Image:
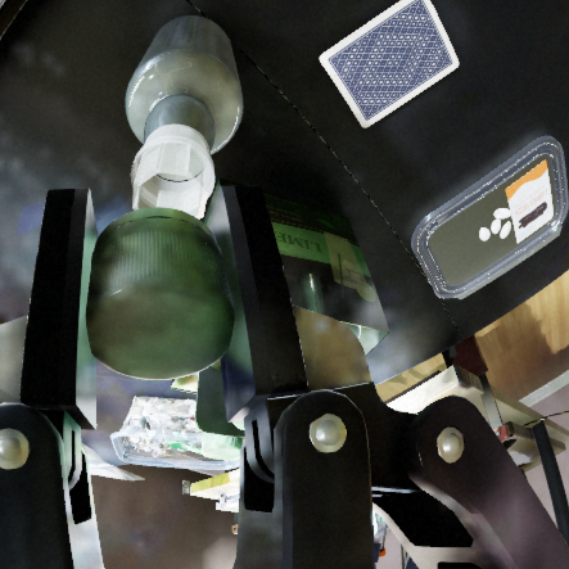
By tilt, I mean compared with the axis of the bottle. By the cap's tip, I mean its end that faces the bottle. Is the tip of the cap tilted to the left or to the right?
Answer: The tip is tilted to the left.

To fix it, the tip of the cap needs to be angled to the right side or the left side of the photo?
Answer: It needs to be angled to the right side.

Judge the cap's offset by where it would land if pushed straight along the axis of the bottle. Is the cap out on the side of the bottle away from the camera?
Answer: No

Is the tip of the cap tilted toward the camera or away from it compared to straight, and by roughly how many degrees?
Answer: Away from the camera, 6°

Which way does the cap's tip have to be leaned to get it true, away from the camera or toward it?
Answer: Toward
